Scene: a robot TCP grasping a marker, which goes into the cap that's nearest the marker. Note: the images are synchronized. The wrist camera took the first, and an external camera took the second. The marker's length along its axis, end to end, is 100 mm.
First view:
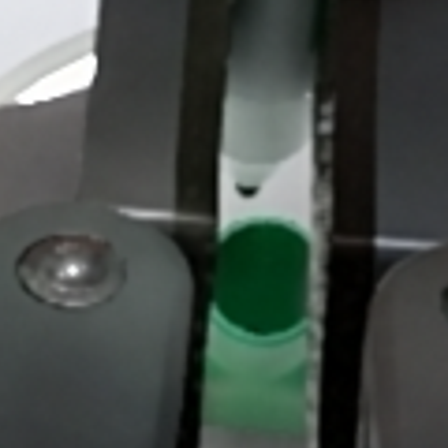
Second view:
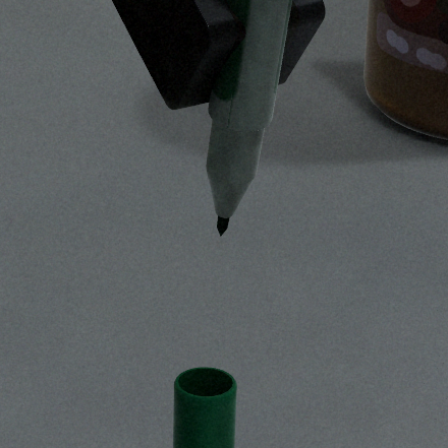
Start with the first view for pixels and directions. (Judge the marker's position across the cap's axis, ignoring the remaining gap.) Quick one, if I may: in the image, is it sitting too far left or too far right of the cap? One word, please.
left
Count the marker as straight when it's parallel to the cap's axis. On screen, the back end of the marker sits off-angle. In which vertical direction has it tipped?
Up
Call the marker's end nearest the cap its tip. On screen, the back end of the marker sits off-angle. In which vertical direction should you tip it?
Down
